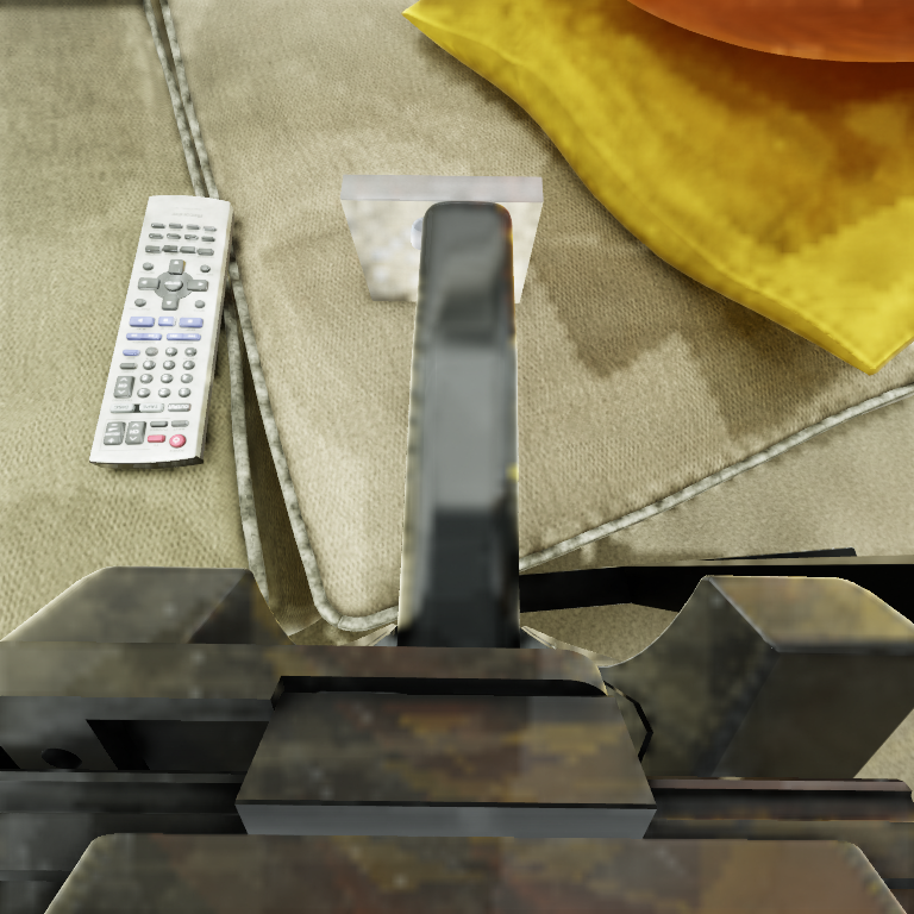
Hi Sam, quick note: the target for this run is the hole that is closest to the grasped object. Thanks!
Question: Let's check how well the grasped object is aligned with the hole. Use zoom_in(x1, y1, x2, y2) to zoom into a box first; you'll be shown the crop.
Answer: zoom_in(140, 30, 690, 580)
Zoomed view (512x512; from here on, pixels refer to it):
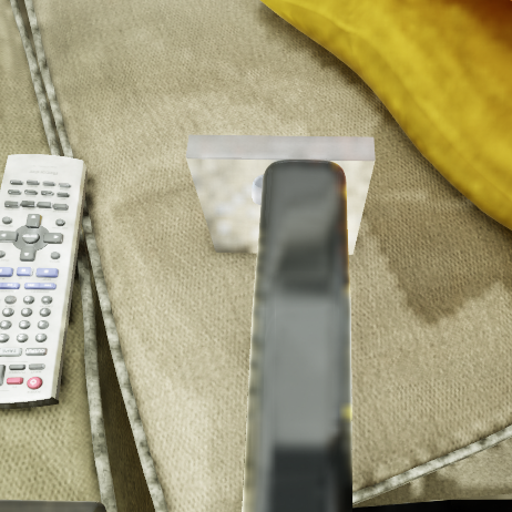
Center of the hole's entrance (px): (291, 192)
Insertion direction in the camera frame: [0.02, -0.96, 0.29]
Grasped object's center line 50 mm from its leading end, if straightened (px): (303, 252)
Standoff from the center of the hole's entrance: 3 mm
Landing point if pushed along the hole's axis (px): (304, 166)
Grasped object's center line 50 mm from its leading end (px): (302, 261)

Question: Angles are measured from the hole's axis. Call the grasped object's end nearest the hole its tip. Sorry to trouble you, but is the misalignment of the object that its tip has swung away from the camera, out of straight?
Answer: No

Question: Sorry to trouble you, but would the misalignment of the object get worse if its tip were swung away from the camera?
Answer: No
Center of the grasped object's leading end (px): (304, 170)

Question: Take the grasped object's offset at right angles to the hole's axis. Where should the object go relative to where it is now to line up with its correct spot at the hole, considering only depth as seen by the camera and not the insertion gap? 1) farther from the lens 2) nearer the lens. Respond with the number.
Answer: 1

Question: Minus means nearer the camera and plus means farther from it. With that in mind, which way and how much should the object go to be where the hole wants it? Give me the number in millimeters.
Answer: +15 mm
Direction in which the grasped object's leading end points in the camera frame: [0.02, -0.99, 0.15]
